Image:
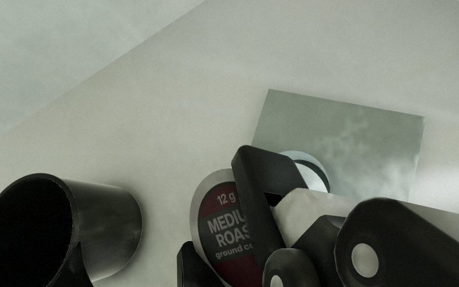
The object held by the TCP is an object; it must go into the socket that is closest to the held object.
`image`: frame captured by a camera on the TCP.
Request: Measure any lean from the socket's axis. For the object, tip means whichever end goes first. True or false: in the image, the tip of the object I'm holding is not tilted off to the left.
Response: True
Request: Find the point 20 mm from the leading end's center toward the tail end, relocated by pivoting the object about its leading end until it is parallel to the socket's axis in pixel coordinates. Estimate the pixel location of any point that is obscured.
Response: (288, 195)
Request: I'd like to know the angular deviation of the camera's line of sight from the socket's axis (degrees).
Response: 9.9°
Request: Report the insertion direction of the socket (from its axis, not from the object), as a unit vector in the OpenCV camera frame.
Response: [0.22, 0.25, 0.94]
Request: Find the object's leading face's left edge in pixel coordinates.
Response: (264, 194)
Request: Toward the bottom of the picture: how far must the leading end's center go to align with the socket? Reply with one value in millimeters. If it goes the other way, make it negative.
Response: -5.4
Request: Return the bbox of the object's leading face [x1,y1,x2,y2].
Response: [264, 162, 330, 232]
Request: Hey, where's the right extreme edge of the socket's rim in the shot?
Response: (330, 187)
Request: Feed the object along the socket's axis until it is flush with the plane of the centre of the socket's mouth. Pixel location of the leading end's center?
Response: (297, 198)
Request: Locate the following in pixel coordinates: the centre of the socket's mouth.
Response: (290, 188)
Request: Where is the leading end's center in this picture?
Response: (295, 197)
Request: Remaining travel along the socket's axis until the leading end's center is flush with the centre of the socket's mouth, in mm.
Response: Hard to tell from nearly end-on: roughly 0 to 15 mm. A look from the side would help.
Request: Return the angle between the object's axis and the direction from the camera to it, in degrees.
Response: 32.4°
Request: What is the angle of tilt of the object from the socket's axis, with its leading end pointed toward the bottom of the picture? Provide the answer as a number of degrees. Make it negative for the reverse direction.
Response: -19.8
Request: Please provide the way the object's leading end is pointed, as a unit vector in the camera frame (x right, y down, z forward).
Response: [0.51, -0.13, 0.85]
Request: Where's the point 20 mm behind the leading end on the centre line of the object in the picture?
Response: (274, 212)
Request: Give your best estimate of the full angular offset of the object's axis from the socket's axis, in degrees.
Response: 28.0°
